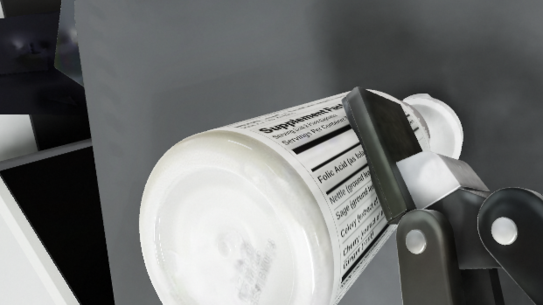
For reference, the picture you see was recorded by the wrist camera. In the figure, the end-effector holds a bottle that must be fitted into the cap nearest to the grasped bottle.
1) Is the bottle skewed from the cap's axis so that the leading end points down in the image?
Yes

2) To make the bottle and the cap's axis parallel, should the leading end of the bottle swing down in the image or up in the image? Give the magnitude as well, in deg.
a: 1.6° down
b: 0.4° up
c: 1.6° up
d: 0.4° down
c

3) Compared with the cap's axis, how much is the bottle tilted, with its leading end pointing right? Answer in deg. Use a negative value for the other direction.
0.8

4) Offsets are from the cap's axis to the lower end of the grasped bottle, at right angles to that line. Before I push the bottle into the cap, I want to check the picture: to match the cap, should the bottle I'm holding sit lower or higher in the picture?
lower
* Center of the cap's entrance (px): (419, 139)
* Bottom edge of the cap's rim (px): (418, 174)
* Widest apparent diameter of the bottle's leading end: 81 px
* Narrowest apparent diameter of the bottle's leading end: 73 px
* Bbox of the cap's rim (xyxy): [385, 104, 455, 174]
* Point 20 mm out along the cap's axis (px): (407, 151)
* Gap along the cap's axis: 26 mm
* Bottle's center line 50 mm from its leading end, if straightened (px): (340, 177)
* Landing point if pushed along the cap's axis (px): (408, 125)
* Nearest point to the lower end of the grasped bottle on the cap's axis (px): (403, 154)
